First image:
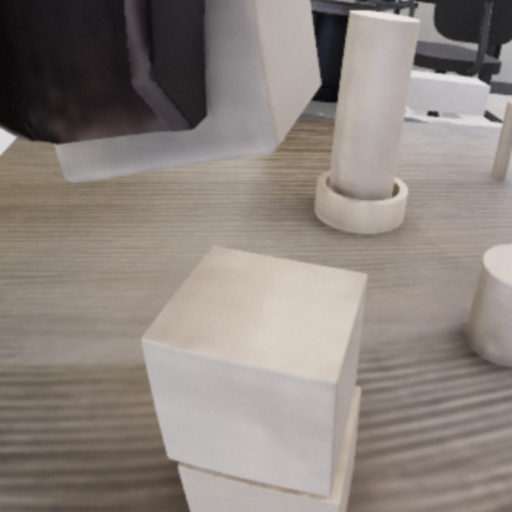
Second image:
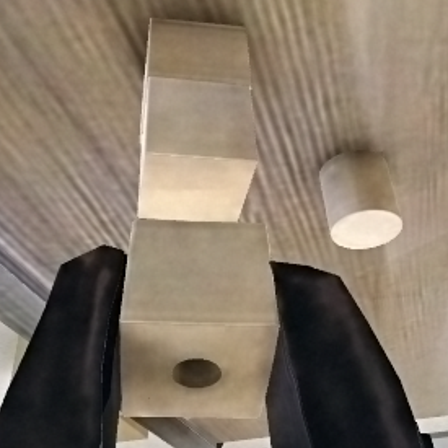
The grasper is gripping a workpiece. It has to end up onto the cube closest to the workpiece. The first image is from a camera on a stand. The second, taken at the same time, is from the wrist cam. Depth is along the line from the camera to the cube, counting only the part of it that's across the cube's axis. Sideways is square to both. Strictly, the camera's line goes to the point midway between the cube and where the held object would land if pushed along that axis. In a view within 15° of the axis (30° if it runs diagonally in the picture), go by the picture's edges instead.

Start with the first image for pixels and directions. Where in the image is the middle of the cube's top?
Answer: (263,302)

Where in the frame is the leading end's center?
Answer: (201,131)

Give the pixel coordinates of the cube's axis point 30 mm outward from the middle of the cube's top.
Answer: (269,119)

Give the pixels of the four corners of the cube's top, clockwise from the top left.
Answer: (211,242), (369,271), (339,382), (137,337)

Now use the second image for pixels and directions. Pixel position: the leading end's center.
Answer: (195,266)

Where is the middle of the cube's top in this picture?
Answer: (194,192)

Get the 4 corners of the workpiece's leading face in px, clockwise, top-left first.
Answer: (132,214), (267,220), (250,312), (131,309)

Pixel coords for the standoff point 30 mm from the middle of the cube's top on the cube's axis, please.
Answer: (196,296)

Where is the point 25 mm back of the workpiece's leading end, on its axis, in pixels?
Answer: (195,363)

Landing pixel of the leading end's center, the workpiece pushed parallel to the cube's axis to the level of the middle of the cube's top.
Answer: (194,170)

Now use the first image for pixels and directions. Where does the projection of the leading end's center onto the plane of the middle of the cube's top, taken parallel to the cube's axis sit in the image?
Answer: (205,295)

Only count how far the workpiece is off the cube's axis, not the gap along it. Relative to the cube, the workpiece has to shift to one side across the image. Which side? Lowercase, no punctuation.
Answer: right

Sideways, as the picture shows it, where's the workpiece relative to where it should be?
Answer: Too far left

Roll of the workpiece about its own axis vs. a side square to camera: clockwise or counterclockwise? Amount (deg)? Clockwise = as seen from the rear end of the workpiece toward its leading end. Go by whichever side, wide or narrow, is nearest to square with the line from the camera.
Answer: clockwise, 26°

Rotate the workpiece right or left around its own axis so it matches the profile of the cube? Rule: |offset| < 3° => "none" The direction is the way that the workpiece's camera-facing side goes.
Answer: left

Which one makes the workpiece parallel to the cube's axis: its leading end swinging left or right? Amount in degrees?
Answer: left, 15°

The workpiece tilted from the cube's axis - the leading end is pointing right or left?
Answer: right
